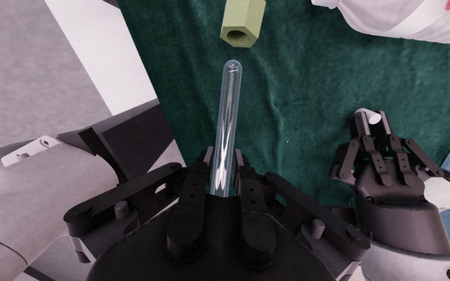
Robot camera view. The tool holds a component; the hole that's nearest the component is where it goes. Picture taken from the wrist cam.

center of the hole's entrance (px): (238, 37)
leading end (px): (233, 60)
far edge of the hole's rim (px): (237, 44)
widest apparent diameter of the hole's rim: 24 px
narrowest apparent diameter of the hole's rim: 13 px
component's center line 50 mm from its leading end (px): (228, 111)
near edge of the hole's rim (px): (239, 30)
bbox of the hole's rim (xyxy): [226, 30, 249, 44]
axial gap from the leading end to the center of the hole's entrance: 21.8 mm
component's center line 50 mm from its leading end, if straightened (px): (223, 110)
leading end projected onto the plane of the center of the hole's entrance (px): (238, 37)
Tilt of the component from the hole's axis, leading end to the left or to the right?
left
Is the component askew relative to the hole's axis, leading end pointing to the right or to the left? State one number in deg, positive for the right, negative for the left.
-5
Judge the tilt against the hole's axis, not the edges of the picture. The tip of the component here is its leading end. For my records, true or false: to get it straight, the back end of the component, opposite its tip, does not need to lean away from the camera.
False
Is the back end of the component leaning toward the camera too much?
Yes
